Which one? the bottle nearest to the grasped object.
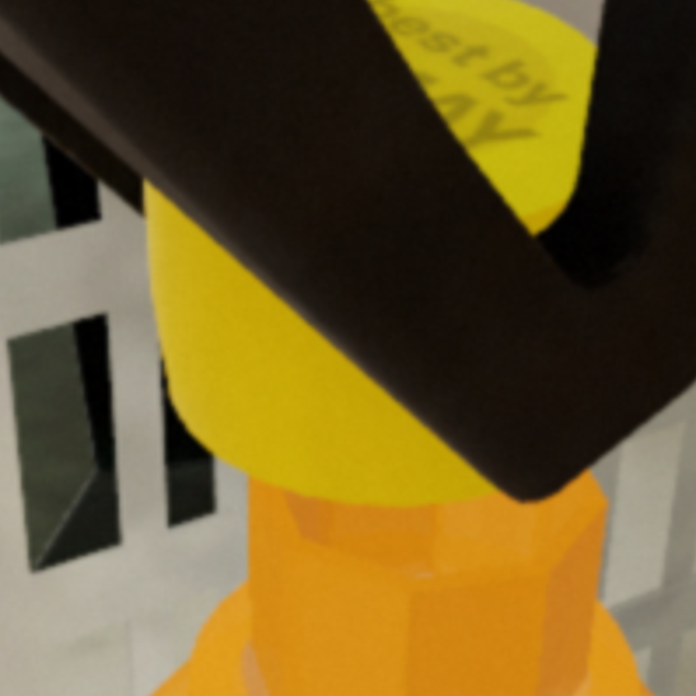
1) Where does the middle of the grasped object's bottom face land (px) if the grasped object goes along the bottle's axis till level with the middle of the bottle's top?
(391, 489)
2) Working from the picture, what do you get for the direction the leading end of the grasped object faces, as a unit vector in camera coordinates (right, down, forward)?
[-0.06, 0.72, 0.69]
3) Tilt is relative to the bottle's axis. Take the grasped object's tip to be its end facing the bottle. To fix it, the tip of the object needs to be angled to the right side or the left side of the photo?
It needs to be angled to the left side.
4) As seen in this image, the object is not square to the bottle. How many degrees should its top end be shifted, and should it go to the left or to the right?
3 degrees, to the right
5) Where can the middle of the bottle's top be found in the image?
(429, 482)
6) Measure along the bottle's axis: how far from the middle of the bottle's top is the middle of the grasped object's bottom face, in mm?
9.1 mm
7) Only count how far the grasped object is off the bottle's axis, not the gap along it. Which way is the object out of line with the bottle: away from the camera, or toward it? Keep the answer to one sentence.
It is out of line toward the camera.
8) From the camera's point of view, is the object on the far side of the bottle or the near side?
The near side
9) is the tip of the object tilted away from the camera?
yes
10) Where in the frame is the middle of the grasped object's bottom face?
(396, 367)
